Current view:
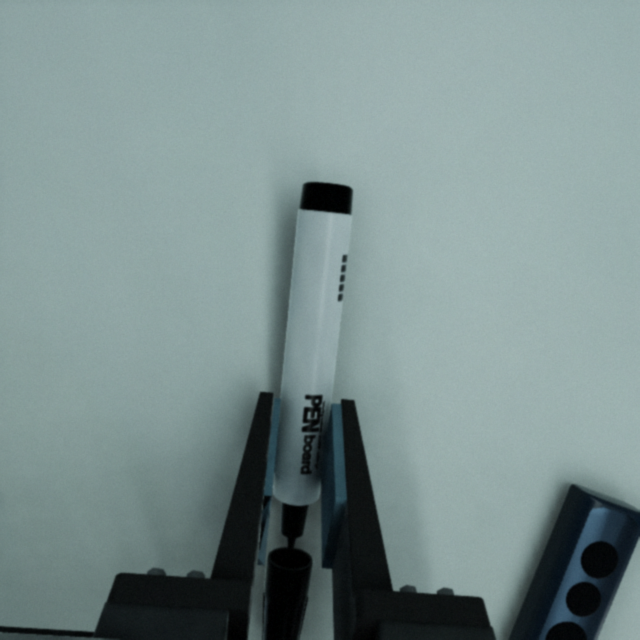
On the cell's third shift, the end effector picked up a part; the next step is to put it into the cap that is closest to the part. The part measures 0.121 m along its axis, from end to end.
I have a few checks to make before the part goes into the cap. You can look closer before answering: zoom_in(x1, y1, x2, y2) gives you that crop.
zoom_in(240, 480, 370, 610)
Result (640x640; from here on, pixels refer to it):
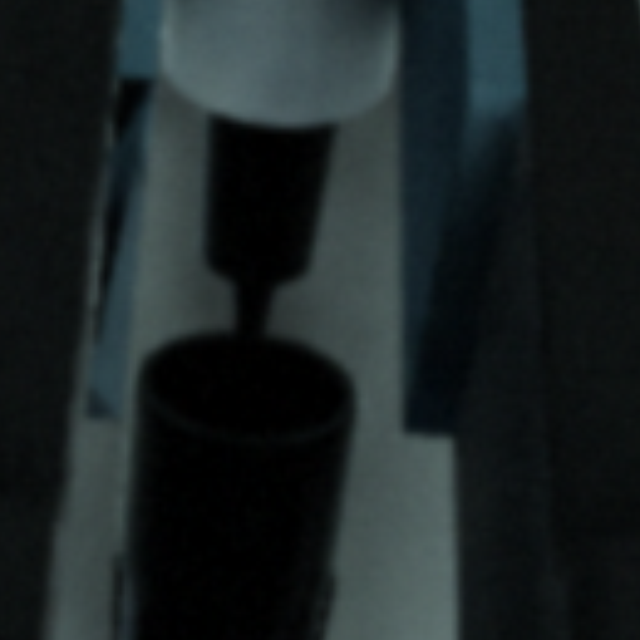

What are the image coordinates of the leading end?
(249, 330)

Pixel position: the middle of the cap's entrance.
(247, 385)

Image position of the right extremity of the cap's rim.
(343, 396)

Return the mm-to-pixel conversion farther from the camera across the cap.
7.3

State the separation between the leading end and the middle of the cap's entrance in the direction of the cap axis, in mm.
4 mm

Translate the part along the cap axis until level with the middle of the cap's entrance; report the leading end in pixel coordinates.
(242, 385)

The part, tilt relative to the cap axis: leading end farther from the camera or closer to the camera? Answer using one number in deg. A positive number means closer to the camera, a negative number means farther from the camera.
-7.1
